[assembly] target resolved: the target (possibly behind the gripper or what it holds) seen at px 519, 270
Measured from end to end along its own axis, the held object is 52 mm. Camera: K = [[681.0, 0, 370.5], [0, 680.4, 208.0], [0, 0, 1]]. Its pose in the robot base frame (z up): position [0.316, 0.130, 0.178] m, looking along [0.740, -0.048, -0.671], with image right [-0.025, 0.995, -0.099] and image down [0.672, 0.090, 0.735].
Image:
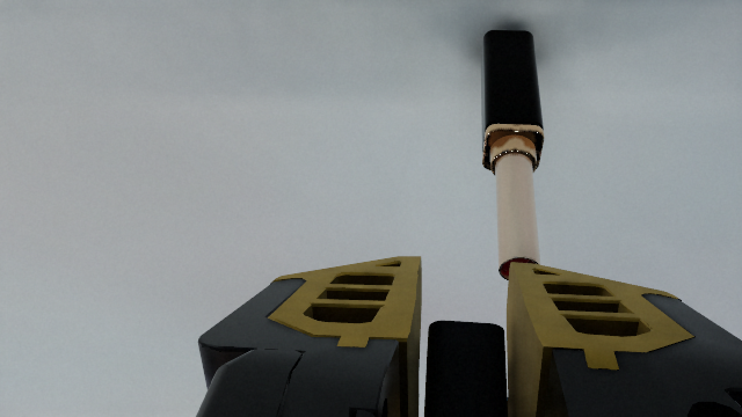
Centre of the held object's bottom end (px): [464, 342]
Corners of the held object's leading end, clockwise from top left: [428, 319], [506, 324], [498, 363], [426, 358]
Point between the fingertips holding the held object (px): [464, 289]
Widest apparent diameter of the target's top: 43 px
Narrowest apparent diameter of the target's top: 26 px
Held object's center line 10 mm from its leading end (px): [464, 387]
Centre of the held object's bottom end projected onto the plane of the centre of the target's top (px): [465, 263]
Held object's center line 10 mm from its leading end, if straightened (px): [464, 387]

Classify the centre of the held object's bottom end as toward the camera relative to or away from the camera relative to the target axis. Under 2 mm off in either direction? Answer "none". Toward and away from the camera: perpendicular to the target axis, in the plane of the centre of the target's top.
Toward

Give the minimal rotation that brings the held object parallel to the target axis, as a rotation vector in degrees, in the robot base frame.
[0, 0, 0]

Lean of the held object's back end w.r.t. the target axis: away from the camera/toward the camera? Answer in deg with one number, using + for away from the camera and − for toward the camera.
0

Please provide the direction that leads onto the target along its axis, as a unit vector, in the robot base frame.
[0.00, 0.00, -1.00]

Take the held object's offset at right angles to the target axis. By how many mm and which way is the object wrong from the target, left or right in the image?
11.8 mm left

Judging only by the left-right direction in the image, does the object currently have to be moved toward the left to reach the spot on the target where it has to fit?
No

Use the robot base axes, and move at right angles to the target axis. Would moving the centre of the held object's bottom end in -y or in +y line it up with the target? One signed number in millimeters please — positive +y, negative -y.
12.0

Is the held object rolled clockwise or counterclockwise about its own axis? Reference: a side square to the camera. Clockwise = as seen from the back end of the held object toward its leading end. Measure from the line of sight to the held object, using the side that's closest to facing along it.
Clockwise
